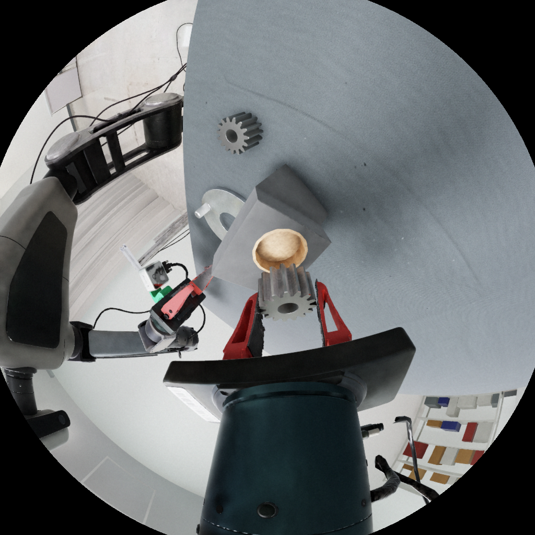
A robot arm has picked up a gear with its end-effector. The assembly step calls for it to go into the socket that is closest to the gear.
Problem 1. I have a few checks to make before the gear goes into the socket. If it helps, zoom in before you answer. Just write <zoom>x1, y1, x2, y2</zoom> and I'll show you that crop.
<zoom>220, 200, 360, 340</zoom>
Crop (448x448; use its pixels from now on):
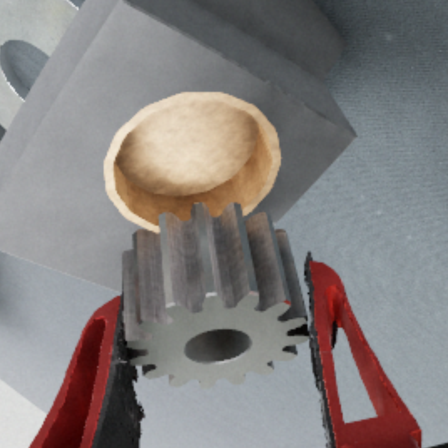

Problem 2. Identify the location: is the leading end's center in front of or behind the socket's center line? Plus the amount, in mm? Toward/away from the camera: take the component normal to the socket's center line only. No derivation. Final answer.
7 mm behind

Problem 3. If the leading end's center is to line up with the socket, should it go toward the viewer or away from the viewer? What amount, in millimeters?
7 mm toward

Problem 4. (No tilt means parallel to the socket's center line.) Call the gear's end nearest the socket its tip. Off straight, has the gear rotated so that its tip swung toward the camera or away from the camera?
Toward the camera

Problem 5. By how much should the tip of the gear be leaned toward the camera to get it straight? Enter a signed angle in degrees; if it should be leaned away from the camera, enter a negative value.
-4.9°

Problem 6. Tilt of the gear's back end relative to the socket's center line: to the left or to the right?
left

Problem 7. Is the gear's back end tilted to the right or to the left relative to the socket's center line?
left

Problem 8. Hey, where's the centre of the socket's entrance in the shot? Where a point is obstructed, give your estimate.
[193, 169]

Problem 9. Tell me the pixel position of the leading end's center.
[206, 259]

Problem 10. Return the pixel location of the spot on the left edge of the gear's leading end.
[123, 274]

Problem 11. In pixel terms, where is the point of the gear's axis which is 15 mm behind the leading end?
[212, 308]

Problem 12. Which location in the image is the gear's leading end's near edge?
[190, 202]

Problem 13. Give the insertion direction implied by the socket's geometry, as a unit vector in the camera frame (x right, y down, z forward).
[-0.12, -0.66, 0.74]

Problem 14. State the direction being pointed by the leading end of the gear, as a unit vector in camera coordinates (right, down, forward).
[-0.05, -0.74, 0.67]

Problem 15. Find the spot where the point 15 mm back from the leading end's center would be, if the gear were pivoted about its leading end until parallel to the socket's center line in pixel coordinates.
[217, 304]

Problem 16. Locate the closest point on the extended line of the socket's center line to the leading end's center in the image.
[212, 236]

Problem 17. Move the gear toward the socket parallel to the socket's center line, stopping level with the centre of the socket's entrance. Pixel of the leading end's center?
[189, 191]
